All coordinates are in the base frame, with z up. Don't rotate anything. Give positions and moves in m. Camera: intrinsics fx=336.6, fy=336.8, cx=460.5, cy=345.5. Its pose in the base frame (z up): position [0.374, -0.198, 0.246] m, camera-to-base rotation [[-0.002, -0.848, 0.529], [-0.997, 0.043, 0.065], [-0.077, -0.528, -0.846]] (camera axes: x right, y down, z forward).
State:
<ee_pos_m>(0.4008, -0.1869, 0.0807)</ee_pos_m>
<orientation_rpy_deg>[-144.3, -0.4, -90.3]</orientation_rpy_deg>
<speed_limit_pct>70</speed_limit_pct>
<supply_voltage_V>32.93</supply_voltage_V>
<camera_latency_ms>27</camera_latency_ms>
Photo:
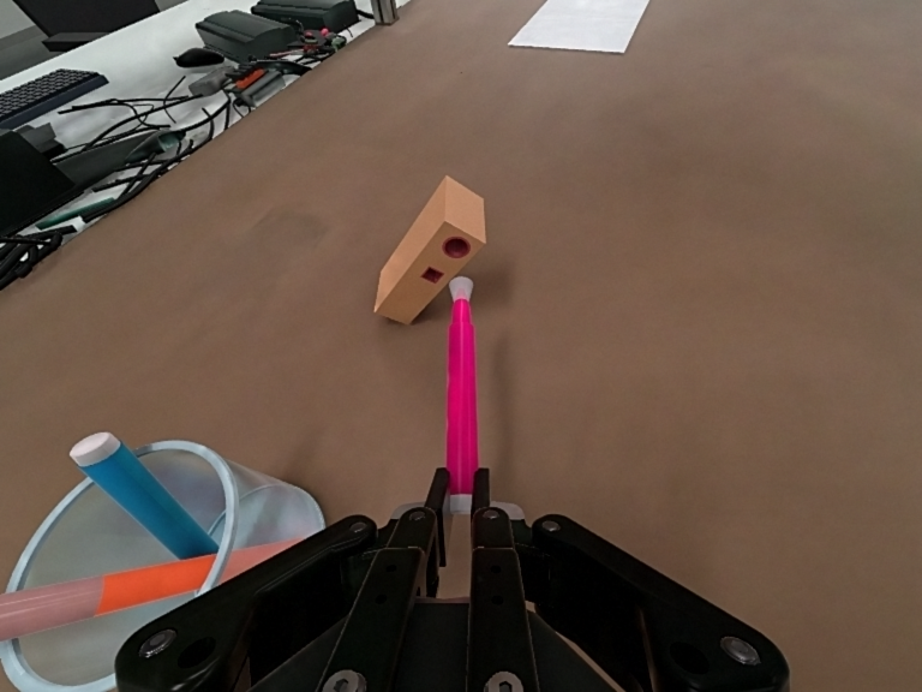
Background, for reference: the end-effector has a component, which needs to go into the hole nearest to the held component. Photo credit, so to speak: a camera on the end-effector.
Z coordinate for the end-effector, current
0.0807 m
